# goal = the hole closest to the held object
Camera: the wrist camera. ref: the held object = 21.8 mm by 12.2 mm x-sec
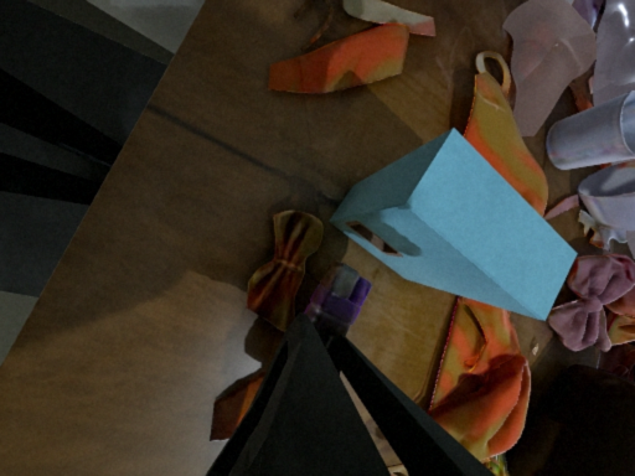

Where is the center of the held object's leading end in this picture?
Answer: (353, 269)
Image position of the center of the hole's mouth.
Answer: (373, 239)
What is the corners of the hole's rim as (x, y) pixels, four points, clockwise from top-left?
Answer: (348, 225), (361, 224), (399, 254), (383, 252)
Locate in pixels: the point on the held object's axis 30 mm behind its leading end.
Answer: (323, 325)
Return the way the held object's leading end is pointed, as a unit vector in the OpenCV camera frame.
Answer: [0.49, -0.86, 0.14]
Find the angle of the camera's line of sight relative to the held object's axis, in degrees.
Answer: 85°
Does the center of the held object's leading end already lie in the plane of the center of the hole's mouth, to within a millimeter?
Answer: no
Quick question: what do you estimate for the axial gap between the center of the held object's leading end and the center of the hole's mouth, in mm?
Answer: 17.2 mm
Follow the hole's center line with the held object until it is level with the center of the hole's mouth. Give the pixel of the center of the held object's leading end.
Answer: (371, 241)
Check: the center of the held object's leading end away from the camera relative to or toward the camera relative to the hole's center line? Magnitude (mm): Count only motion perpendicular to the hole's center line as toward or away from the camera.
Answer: Can't tell exactly from this view: somewhere between 2.0 mm toward and 8.0 mm away. I'd look again from closer, or from another side.
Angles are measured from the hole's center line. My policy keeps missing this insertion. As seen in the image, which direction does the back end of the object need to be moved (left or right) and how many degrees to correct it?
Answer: Left, 4 degrees
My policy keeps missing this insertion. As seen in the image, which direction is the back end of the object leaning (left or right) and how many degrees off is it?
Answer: Right, 4 degrees
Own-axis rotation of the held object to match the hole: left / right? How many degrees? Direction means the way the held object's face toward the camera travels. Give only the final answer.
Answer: left, 12°
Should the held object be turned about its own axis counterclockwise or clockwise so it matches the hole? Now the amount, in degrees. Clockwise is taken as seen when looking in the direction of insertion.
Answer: counterclockwise, 12°
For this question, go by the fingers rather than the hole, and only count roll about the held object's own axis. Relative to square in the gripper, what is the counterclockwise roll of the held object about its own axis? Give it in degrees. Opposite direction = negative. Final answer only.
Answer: -11
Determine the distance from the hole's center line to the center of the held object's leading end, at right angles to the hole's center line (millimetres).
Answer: 4.1 mm
